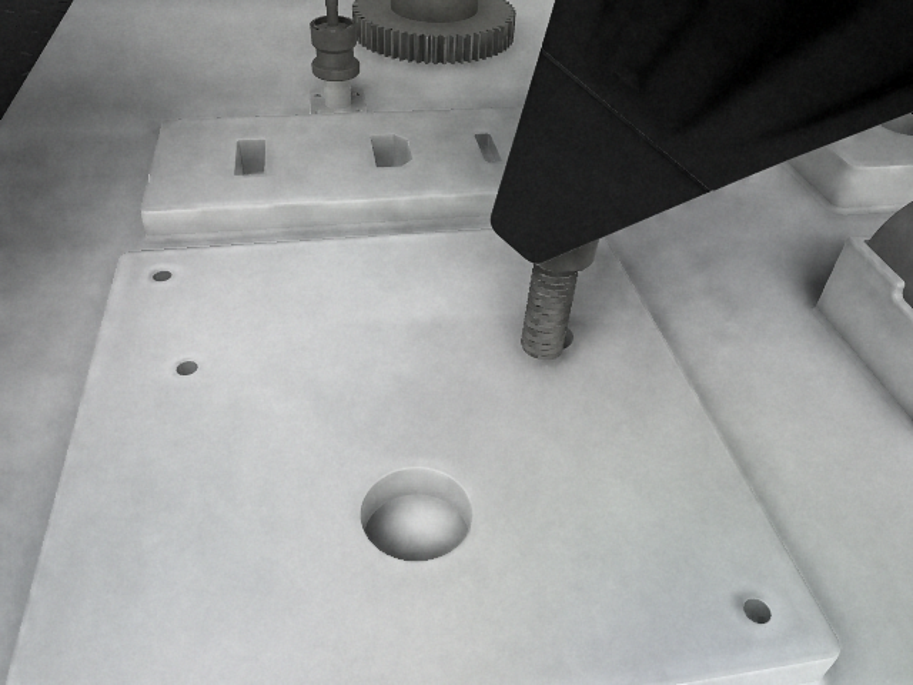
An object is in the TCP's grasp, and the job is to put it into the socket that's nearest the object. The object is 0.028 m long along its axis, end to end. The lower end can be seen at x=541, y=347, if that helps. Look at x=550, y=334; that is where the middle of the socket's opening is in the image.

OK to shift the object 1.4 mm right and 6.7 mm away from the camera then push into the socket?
No. Tilt the object's upper end 6° toward the camera, pivoting on its lower end. Then make that move, and push it straight in.
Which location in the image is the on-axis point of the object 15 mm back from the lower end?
x=553, y=280
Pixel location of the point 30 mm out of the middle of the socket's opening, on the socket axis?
x=572, y=204
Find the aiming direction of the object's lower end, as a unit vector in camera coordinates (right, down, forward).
[-0.08, 0.81, 0.58]
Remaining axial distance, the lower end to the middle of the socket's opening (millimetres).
2.2 mm
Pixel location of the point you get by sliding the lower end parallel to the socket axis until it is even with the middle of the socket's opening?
x=540, y=355
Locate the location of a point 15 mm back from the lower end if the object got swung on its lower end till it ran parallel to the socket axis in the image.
x=551, y=284
